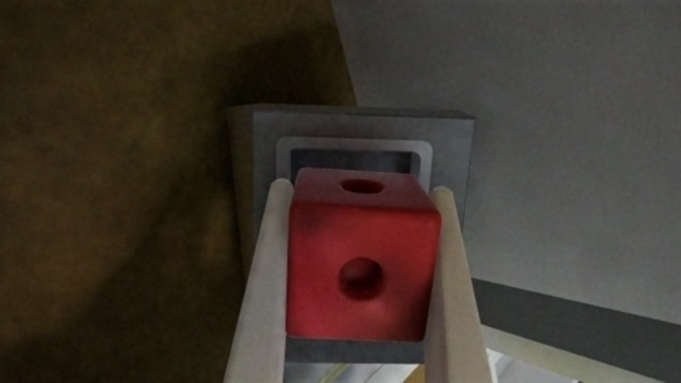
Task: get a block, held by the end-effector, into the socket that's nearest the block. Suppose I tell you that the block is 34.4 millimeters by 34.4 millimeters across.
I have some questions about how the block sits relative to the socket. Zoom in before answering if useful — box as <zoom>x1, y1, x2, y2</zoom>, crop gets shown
<zoom>240, 103, 520, 383</zoom>
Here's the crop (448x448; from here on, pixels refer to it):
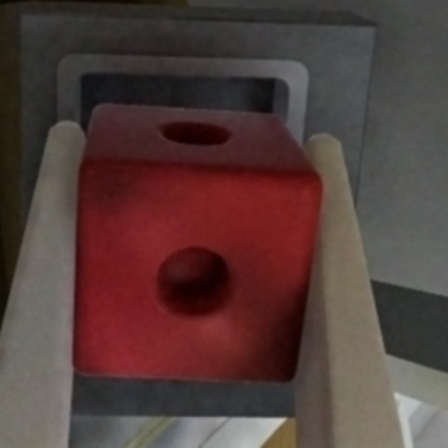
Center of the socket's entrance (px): [178, 176]
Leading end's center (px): [180, 194]
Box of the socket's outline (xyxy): [74, 71, 290, 272]
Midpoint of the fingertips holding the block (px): [191, 147]
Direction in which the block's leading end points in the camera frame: [-0.03, -0.30, 0.95]
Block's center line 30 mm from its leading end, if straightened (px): [193, 265]
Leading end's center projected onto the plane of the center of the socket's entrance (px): [180, 192]
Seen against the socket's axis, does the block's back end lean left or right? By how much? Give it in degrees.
Left, 1°
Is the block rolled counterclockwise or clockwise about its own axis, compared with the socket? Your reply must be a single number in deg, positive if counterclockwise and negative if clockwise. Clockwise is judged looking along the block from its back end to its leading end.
-2
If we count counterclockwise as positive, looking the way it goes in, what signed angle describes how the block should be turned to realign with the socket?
2°
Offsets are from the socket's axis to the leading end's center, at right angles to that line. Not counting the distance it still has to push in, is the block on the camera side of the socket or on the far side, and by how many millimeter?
On the far side, 3.2 mm.
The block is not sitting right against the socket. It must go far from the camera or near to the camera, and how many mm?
Near to the camera, by 3.2 mm.
